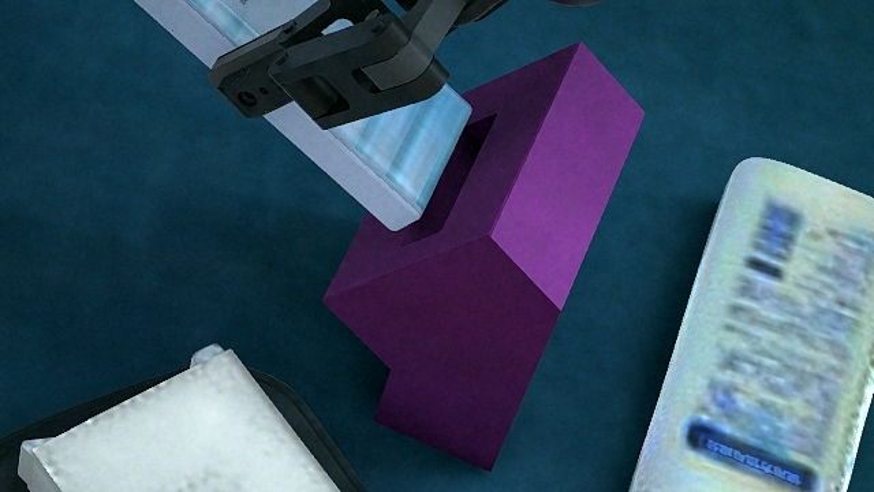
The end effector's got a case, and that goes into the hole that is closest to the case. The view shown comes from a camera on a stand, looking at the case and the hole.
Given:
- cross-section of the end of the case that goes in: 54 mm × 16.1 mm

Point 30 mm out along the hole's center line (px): (391, 117)
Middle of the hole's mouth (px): (449, 179)

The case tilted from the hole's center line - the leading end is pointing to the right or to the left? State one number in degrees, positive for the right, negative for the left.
3

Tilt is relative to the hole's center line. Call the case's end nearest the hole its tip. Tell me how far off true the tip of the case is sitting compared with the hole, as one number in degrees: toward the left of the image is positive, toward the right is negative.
-3°
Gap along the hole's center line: 5.1 mm
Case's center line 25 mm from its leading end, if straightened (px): (386, 120)
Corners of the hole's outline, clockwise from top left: (457, 129), (498, 111), (441, 231), (399, 248)
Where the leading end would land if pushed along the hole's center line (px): (444, 181)

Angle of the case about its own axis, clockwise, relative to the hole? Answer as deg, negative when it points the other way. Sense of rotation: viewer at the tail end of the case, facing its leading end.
0

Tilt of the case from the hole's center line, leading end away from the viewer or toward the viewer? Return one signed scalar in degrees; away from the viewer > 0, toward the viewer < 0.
-3

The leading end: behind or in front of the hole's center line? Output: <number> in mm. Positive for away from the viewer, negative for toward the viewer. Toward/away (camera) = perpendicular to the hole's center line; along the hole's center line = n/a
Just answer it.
1.6

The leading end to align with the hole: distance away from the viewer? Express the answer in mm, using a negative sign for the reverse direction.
-1.6
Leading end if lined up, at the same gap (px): (439, 168)
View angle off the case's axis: 71 degrees
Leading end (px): (435, 171)
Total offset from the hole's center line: 2.3 mm
